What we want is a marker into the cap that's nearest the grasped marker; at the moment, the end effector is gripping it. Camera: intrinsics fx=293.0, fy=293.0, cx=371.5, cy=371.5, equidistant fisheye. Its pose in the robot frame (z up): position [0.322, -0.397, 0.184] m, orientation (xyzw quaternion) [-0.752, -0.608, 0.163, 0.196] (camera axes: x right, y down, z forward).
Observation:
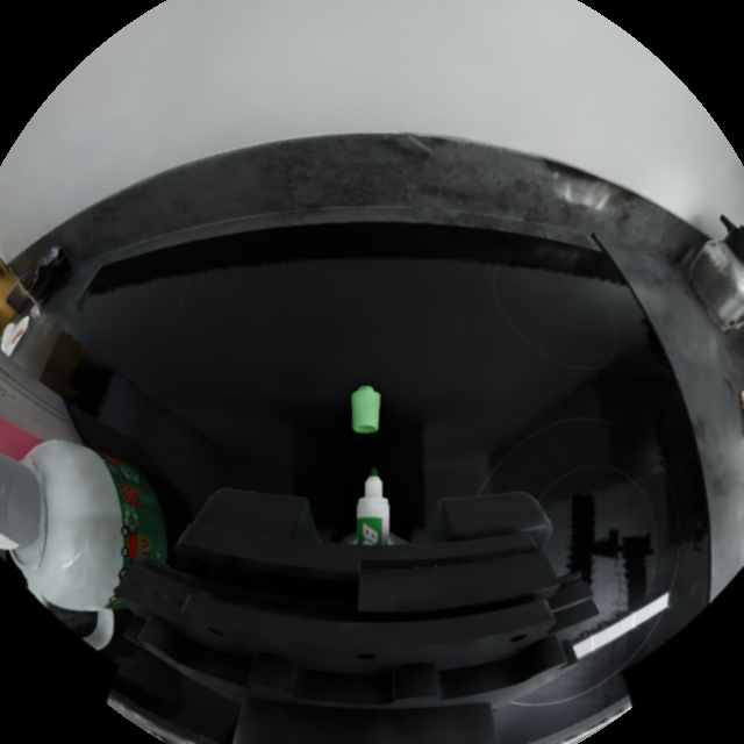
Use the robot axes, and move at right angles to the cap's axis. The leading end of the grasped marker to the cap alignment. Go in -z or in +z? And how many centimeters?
Unclear from this view: probably between 1.5 cm -z and 0.4 cm -z. A closer look or another angle would help.

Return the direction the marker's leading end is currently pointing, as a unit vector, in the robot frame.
[-0.97, 0.22, -0.10]

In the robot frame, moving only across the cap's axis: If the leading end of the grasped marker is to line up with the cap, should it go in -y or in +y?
-y

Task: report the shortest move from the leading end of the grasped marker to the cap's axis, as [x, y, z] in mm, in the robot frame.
[-1.1, -5.3, -6.2]

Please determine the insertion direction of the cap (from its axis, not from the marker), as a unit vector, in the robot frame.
[-0.98, 0.21, 0.00]

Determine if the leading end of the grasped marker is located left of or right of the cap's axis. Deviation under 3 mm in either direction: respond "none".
right

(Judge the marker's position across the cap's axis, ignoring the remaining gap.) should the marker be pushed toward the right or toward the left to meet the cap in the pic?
toward the left

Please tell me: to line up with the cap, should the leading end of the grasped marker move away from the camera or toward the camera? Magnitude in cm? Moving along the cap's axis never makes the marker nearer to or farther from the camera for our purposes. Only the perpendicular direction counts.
Unclear from this view: probably between 0.2 cm away and 1.2 cm away. A closer look or another angle would help.

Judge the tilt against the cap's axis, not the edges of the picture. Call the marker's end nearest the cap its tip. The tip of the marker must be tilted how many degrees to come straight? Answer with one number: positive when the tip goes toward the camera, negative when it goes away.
+5°

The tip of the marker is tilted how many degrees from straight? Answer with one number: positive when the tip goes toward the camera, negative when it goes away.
-5°
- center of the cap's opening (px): (365, 429)
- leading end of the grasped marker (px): (373, 467)
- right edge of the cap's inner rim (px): (376, 429)
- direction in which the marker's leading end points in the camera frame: [0.02, -0.82, 0.57]
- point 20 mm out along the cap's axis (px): (364, 460)
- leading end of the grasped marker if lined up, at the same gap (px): (364, 469)
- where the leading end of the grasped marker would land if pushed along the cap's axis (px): (374, 426)
